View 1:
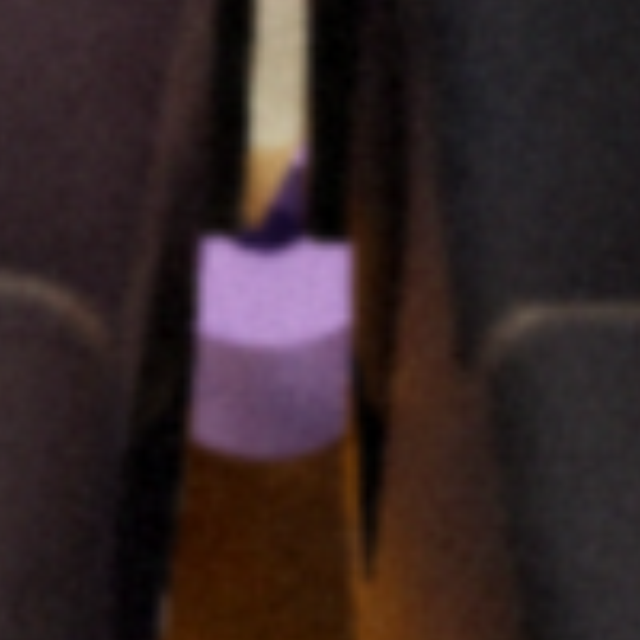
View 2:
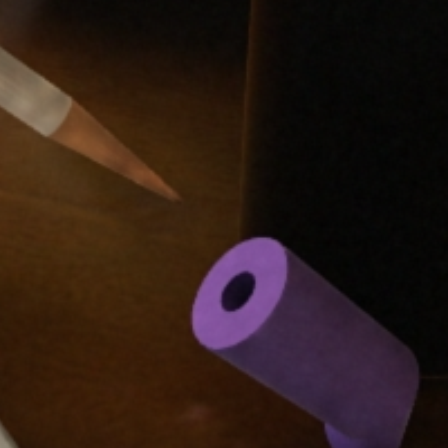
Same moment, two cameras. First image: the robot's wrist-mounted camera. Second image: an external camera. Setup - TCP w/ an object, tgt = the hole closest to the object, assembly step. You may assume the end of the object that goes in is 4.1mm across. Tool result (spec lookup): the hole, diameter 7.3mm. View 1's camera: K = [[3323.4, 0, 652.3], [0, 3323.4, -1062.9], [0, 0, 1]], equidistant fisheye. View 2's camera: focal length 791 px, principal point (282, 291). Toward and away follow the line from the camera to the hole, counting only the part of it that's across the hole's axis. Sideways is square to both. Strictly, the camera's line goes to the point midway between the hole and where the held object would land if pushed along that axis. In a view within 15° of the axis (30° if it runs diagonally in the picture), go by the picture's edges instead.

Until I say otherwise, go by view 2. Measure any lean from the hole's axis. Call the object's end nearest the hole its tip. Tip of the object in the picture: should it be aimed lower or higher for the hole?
lower
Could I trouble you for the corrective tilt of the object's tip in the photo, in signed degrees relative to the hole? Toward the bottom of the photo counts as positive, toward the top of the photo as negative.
+3°
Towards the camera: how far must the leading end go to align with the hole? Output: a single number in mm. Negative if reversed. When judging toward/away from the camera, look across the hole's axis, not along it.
-3.6
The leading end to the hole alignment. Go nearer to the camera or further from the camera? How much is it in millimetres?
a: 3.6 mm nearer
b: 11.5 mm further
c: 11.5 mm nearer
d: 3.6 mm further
d
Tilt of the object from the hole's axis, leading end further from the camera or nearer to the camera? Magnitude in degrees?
Nearer, 3 deg
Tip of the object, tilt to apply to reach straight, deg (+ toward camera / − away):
-3°
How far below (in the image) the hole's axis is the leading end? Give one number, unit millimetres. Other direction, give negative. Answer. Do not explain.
-5.8
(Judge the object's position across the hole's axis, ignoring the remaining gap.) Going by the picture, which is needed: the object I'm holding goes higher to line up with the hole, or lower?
lower
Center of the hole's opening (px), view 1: (265, 202)
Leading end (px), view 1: (254, 222)
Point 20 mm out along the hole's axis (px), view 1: (266, 117)
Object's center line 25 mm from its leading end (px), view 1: (266, 75)
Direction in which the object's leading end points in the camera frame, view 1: [-0.13, 0.66, 0.74]
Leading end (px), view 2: (182, 202)
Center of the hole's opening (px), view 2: (237, 291)
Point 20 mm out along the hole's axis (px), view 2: (146, 225)
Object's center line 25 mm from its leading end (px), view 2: (29, 96)
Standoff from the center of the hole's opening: 19.6 mm
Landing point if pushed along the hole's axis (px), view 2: (270, 270)
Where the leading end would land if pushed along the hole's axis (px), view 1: (254, 297)
